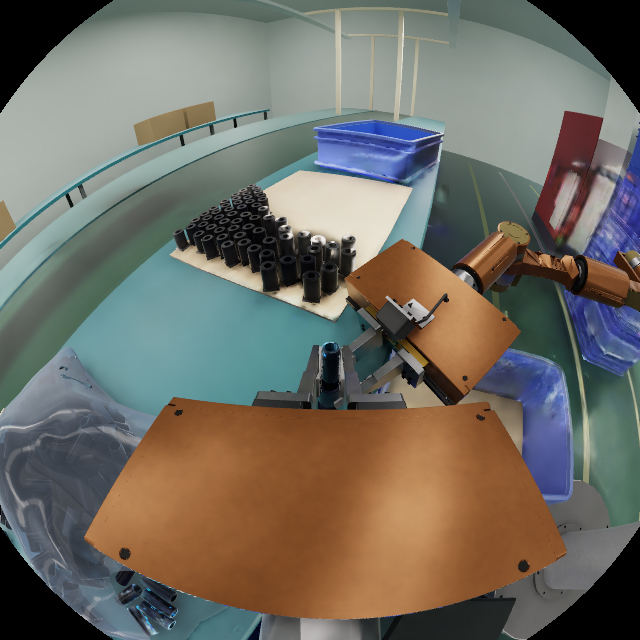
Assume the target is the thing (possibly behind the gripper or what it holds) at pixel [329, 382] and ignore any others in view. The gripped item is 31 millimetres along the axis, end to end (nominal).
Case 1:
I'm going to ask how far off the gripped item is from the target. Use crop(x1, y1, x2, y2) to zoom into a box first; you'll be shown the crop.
crop(280, 310, 380, 410)
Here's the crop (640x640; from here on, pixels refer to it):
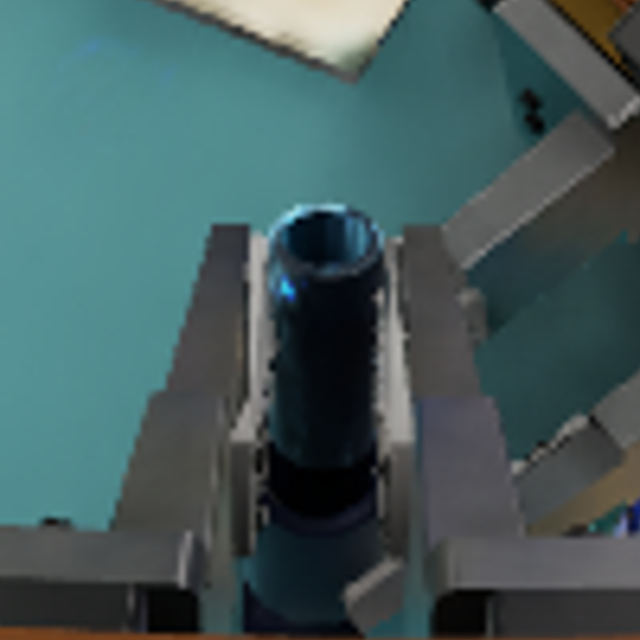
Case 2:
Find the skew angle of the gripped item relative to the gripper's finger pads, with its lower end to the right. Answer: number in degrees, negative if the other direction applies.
0
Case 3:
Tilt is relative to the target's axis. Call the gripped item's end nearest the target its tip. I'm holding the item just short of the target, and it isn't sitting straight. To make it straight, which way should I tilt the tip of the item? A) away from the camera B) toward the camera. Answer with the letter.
A
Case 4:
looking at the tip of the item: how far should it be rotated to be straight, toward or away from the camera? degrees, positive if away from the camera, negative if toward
+14°
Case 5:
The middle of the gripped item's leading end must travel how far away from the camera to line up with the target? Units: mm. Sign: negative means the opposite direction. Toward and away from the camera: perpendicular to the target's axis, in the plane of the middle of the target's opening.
0
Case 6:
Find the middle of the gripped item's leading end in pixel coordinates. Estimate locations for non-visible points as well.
[324, 433]
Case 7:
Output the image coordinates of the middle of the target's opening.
[319, 466]
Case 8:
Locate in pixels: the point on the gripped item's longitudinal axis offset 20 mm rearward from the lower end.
[325, 312]
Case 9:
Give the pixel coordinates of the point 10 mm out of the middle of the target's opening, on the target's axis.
[320, 428]
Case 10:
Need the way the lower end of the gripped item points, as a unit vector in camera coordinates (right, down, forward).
[0.02, 0.82, 0.57]
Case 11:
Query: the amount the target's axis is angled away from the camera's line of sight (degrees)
27°
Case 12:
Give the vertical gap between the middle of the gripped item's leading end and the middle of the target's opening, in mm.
9 mm
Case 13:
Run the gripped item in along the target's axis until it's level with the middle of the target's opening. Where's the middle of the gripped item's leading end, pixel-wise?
[322, 466]
